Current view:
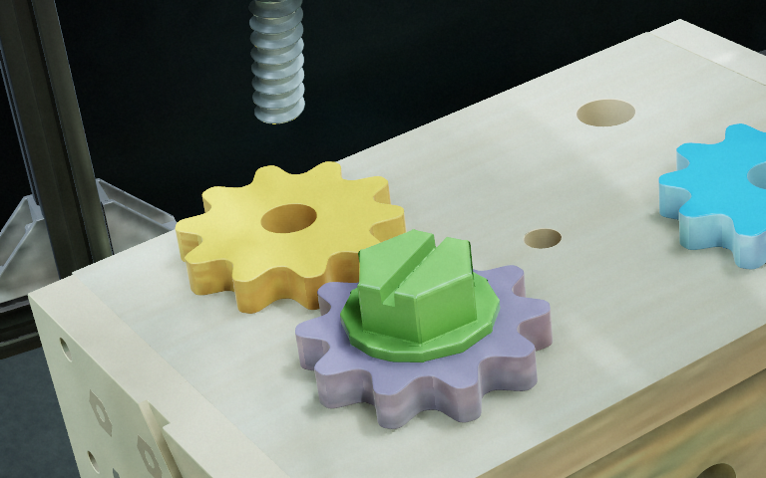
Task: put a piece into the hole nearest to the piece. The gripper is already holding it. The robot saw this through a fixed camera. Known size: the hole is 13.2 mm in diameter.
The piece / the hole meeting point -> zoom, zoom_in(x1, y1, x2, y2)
zoom_in(110, 0, 450, 340)
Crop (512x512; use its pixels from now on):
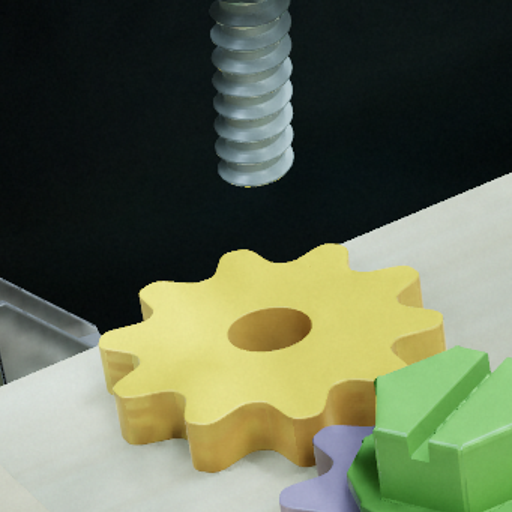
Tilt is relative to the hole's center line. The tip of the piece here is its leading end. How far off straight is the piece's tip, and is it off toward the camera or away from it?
10°, away from the camera
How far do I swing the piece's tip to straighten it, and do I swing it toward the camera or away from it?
10°, toward the camera
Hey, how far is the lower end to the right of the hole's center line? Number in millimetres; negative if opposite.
1.4
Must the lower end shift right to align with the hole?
No
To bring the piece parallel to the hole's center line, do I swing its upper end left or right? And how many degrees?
6° left
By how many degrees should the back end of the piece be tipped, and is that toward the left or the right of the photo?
6°, toward the left.
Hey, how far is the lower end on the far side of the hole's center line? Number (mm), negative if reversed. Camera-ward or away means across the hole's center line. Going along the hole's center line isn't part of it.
-3.1
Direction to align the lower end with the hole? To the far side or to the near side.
Far side
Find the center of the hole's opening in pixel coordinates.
(269, 328)
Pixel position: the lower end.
(253, 171)
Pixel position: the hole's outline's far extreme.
(266, 307)
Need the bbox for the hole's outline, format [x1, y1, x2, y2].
[227, 306, 311, 351]
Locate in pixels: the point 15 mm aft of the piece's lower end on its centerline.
(251, 89)
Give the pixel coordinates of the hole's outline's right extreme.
(311, 322)
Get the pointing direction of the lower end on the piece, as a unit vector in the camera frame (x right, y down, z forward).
[-0.01, 0.76, 0.65]
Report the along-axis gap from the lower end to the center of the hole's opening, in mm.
29.3
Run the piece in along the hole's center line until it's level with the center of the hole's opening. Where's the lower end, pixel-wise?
(279, 337)
